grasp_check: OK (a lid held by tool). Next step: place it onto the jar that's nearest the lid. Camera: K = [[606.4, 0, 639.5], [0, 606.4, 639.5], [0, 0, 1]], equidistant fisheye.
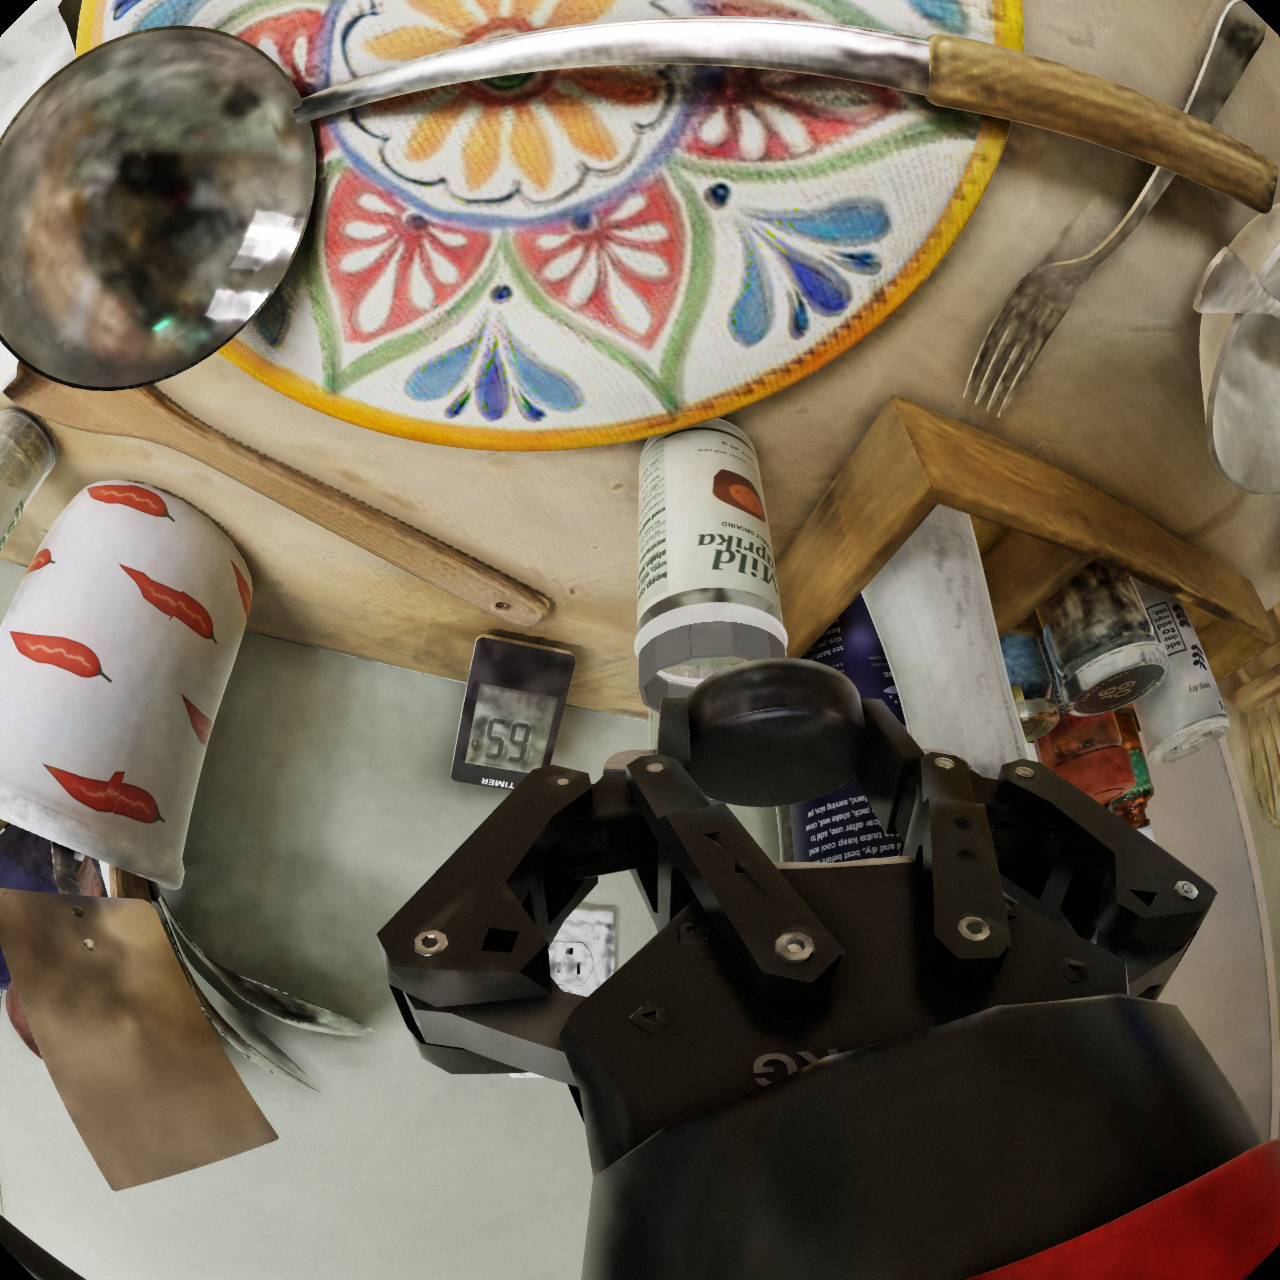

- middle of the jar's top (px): (714, 691)
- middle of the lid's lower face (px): (770, 716)
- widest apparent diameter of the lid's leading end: 182 px
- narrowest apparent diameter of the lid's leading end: 105 px
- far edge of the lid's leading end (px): (771, 763)
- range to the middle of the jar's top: 18.3 cm
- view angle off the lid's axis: 54.9°
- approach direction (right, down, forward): [0.00, -0.85, 0.53]
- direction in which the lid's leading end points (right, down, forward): [0.04, -0.73, 0.68]
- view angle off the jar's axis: 63.4°
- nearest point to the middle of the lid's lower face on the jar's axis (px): (716, 730)
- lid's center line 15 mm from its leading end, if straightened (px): (775, 767)
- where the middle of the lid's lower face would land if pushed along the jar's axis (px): (766, 677)

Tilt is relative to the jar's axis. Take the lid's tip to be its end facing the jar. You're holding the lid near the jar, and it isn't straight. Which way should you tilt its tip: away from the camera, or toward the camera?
toward

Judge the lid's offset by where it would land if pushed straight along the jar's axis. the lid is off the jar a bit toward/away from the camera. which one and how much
toward, 6 mm

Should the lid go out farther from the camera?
Yes
